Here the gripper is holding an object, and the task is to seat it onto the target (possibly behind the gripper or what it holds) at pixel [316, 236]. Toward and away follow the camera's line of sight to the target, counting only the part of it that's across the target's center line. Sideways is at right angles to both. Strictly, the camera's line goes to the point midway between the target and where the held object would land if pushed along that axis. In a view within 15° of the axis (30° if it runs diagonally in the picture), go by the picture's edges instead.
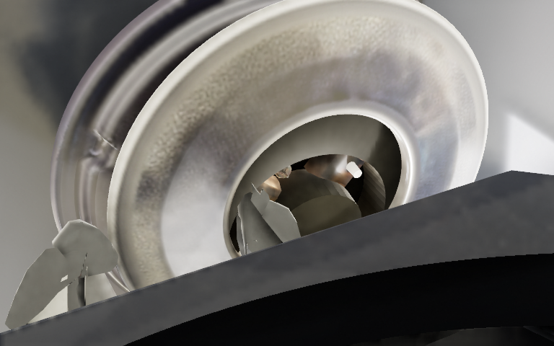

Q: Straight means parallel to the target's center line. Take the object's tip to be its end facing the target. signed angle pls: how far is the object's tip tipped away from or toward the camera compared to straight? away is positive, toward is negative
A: +2°

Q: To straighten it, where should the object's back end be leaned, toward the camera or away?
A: It should be leaned away from the camera.

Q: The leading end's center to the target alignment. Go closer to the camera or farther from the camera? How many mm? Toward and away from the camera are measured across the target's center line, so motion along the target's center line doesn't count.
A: 27 mm farther

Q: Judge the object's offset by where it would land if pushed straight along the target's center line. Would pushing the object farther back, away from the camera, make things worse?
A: No

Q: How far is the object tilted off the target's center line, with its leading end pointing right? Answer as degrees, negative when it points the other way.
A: -1

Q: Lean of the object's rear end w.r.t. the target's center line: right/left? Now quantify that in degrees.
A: 1° right
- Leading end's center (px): [318, 197]
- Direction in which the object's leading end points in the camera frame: [-0.38, -0.52, 0.76]
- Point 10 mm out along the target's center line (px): [328, 253]
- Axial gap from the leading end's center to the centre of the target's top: 9 mm
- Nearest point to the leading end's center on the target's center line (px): [326, 251]
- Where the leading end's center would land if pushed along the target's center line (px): [307, 182]
